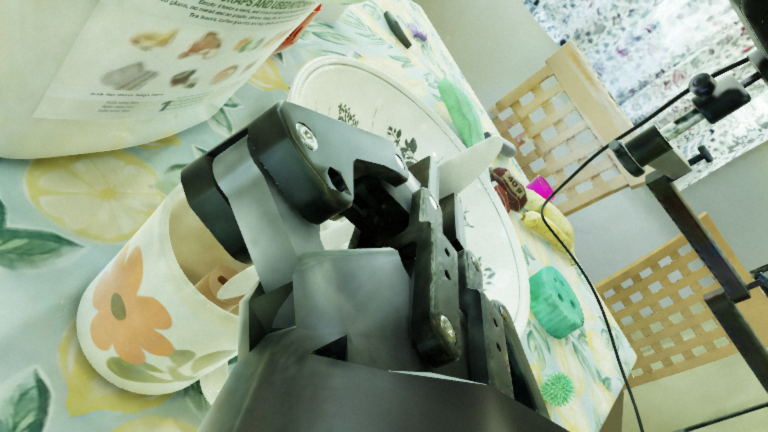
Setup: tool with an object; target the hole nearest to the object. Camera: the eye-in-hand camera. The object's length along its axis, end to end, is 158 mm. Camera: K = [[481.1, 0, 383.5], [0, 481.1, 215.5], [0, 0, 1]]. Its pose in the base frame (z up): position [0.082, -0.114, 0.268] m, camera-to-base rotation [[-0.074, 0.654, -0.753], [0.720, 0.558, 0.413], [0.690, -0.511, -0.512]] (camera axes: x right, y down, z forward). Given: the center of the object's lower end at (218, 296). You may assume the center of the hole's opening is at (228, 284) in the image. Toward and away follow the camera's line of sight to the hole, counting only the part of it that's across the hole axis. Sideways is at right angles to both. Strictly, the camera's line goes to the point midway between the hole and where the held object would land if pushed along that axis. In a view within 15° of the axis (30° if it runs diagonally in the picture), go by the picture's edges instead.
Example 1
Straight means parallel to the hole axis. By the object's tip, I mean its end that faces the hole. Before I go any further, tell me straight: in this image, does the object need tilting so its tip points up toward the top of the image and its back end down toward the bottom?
No
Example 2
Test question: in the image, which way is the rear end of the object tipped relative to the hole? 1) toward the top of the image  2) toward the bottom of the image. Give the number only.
2
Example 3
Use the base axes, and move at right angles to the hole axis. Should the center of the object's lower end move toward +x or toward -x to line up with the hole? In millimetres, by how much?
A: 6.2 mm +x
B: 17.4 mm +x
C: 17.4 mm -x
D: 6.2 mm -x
C
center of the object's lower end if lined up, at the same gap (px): (238, 276)
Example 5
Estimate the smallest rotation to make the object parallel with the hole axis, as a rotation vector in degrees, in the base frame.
[11, 1, 0]
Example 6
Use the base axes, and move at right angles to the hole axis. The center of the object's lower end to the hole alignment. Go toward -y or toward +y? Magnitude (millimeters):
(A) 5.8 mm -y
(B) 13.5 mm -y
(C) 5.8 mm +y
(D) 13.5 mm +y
C
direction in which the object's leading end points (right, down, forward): [-0.81, 0.42, 0.41]
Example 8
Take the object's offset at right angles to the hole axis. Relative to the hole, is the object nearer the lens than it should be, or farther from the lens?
Nearer
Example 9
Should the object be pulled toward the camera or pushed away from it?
pushed
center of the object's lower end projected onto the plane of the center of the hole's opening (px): (207, 305)
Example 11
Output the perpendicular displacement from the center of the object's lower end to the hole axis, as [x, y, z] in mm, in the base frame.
[-17.4, 5.8, 0.0]
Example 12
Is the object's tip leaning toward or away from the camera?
It's leaning toward the camera.
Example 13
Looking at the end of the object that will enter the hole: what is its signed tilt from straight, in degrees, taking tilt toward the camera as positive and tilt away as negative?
5°
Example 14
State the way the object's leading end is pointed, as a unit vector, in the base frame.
[0.02, -0.18, -0.98]
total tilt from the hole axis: 11°
